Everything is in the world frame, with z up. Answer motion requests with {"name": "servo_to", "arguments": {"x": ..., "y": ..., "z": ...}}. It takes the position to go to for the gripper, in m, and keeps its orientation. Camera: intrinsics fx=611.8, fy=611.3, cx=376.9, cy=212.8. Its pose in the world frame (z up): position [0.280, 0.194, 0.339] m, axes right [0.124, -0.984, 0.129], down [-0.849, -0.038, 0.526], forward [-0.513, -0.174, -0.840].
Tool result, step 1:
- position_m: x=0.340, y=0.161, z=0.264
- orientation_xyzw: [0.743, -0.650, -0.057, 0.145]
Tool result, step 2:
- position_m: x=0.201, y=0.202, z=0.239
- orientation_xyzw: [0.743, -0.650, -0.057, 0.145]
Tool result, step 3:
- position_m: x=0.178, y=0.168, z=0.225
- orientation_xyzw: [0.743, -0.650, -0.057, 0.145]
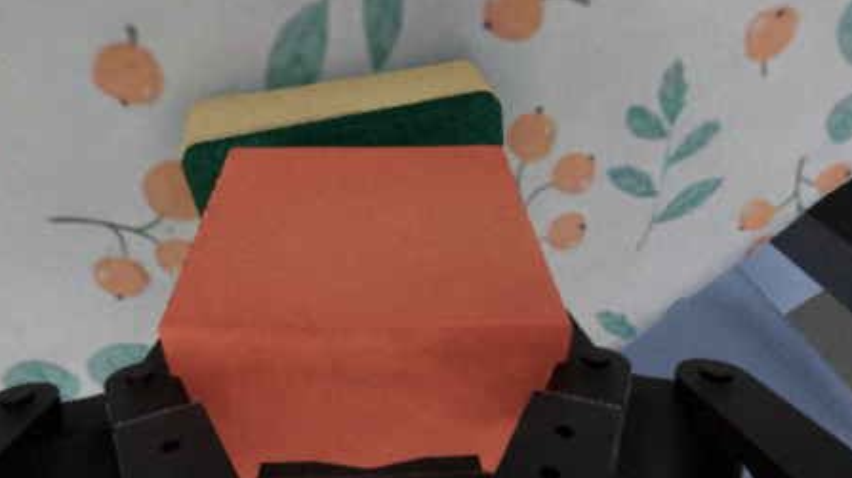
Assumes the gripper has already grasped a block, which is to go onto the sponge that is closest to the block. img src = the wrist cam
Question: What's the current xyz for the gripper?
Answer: x=0.178, y=0.168, z=0.225

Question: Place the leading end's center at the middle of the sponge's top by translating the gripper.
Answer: {"name": "servo_to", "arguments": {"x": 0.170, "y": 0.167, "z": 0.189}}

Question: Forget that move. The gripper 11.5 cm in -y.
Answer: {"name": "servo_to", "arguments": {"x": 0.178, "y": 0.053, "z": 0.225}}
